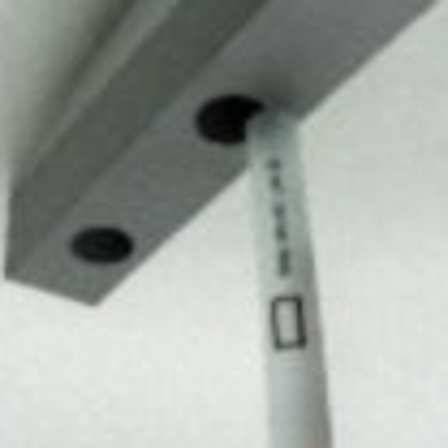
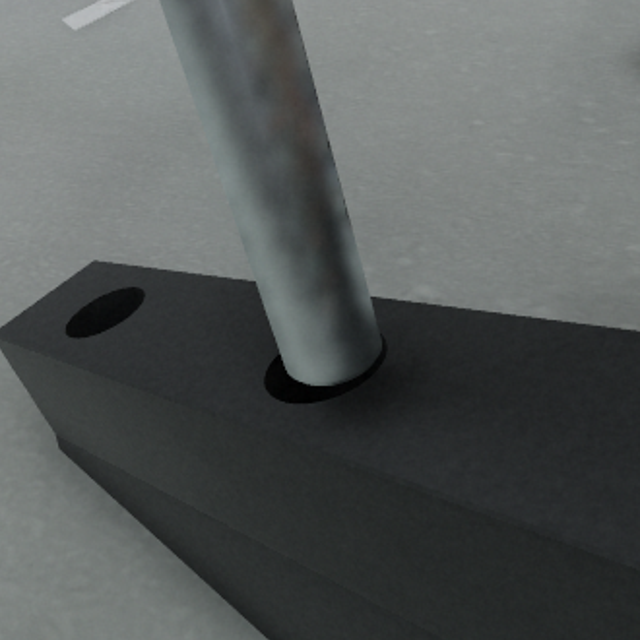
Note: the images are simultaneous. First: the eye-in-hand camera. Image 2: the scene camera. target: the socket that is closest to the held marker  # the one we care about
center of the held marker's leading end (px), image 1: [271, 125]
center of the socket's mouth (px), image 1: [231, 120]
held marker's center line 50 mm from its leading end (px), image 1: [291, 323]
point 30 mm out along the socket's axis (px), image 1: [241, 234]
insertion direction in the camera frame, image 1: [0.02, -0.90, 0.43]
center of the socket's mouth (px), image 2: [324, 362]
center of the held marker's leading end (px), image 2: [335, 361]
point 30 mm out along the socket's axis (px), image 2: [232, 135]
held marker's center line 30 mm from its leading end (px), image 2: [254, 93]
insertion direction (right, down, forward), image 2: [0.39, 0.79, 0.48]
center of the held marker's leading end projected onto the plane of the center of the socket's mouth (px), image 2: [348, 395]
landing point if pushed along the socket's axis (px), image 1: [269, 107]
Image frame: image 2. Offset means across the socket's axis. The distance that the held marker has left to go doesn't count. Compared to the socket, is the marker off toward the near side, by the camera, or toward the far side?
Toward the near side, 8 mm.
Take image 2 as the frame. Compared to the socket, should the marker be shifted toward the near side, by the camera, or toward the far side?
Toward the far side, 8 mm.
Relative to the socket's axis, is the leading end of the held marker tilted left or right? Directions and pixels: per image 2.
left
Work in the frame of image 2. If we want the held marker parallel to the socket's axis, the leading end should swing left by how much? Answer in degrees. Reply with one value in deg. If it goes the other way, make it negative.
-3.9
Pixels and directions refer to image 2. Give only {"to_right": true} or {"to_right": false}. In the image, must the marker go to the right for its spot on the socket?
{"to_right": false}
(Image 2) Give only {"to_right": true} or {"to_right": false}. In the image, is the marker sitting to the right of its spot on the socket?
{"to_right": true}
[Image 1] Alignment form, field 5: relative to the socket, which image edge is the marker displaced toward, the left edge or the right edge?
Right edge
